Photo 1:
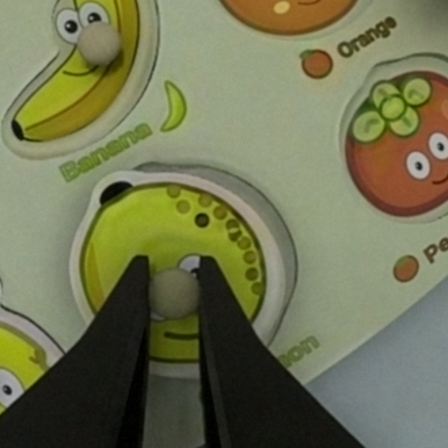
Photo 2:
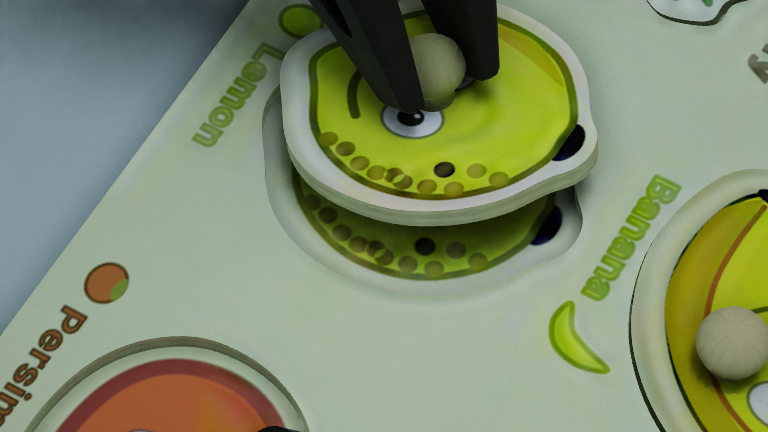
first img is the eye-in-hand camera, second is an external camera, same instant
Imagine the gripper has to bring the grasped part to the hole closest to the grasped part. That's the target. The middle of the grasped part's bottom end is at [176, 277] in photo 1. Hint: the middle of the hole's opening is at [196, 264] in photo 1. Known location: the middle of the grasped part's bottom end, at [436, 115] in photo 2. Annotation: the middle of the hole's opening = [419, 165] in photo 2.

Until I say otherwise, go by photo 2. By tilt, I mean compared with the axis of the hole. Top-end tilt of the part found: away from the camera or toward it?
The top end is tilted 11° away from the camera.
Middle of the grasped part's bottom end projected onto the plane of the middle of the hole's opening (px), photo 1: [177, 276]
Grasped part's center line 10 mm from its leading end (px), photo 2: [430, 73]
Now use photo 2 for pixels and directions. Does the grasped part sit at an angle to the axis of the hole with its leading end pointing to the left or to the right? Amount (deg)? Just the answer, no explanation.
Right, 6 deg
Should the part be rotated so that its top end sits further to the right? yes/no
yes
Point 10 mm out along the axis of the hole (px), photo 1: [197, 265]
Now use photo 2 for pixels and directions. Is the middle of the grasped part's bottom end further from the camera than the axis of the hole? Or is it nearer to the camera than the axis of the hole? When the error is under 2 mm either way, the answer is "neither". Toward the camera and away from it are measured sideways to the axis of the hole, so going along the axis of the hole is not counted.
Further
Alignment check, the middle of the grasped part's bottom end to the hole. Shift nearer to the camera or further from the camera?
Nearer
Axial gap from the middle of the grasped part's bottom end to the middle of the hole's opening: 7.8 mm
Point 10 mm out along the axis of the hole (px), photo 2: [419, 134]
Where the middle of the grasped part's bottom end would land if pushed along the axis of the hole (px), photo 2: [436, 139]
